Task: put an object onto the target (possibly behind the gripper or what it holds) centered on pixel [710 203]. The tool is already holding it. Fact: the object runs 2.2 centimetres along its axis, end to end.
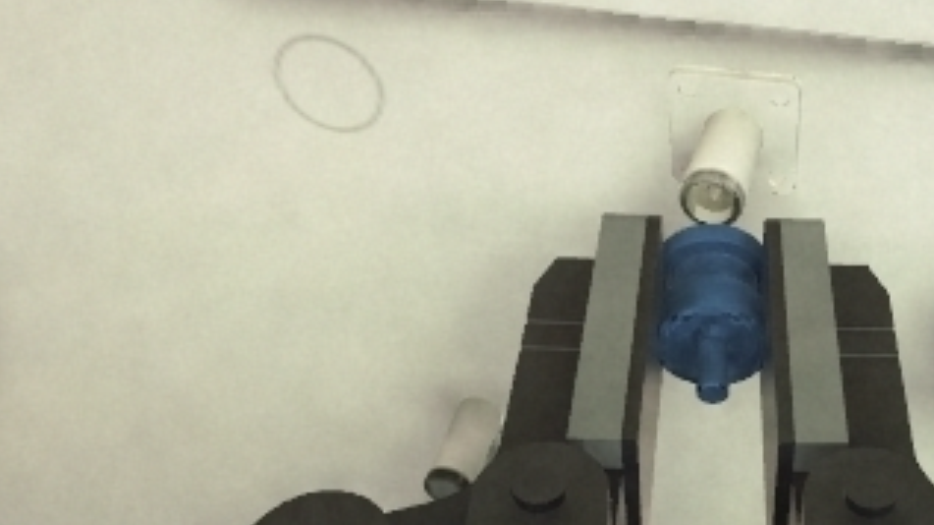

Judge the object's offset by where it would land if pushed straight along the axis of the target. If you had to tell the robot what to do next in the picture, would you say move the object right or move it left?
I'd say move it left.

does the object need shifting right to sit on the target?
no

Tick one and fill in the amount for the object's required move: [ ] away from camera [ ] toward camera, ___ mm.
Toward camera, 3.0 mm

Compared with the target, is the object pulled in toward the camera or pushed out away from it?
Pushed out

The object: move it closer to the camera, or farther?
Closer

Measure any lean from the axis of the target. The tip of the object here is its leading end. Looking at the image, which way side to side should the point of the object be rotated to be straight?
Right
